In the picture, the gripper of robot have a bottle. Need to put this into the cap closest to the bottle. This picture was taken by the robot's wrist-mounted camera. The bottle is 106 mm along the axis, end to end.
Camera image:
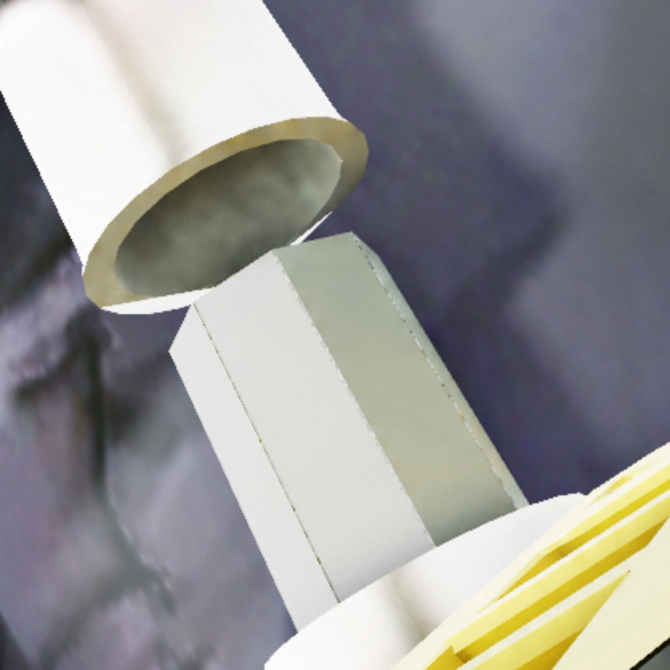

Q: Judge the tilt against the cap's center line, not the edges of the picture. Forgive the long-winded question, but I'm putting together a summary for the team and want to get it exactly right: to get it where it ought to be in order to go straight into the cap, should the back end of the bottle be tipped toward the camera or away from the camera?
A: Away
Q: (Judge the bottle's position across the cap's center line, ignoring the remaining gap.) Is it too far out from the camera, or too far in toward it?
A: Too far out from the camera, 4.5 mm.
